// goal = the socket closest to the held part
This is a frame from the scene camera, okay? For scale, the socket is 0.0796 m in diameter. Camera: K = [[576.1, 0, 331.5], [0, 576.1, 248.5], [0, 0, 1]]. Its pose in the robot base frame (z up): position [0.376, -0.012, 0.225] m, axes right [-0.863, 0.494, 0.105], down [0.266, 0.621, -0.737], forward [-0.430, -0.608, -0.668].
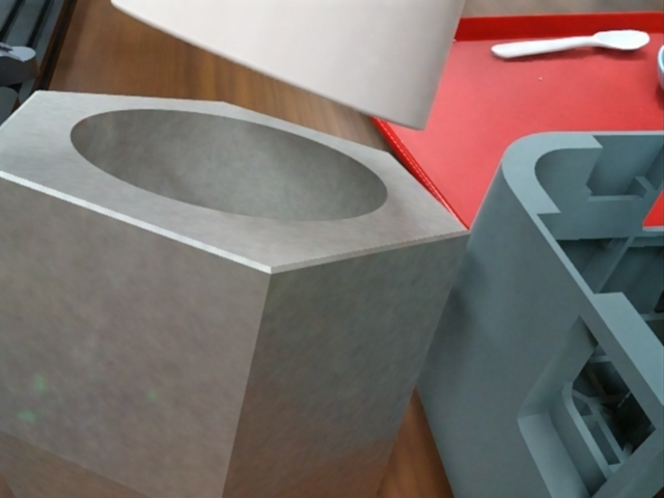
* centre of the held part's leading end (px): (276, 70)
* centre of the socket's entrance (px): (238, 155)
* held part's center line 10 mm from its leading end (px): (290, 28)
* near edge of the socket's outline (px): (225, 212)
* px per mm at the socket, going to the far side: 1.1
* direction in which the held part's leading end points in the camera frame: [-0.37, 0.88, 0.28]
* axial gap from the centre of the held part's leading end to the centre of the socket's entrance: 23.6 mm
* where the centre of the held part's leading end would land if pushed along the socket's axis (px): (257, 164)

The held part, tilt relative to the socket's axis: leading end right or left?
left

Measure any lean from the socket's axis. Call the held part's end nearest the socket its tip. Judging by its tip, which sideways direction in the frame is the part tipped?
Left

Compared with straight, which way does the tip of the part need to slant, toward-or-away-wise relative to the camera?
Away from the camera

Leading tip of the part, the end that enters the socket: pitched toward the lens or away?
Toward the lens

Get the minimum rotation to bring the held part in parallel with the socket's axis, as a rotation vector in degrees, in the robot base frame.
[-1, 10, 2]

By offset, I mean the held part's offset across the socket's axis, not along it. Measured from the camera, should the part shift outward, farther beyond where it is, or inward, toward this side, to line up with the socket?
Outward

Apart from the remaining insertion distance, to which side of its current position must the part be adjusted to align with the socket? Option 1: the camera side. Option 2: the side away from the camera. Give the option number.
2

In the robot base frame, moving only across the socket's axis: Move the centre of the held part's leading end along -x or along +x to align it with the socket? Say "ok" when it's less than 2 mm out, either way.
+x

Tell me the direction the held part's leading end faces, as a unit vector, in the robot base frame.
[0.43, 0.19, -0.88]

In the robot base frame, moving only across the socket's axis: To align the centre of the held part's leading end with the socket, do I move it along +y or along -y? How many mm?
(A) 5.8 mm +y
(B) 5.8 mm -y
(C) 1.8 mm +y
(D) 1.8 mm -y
B

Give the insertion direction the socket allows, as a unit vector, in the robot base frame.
[0.27, 0.19, -0.94]
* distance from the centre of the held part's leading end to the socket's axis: 6.4 mm
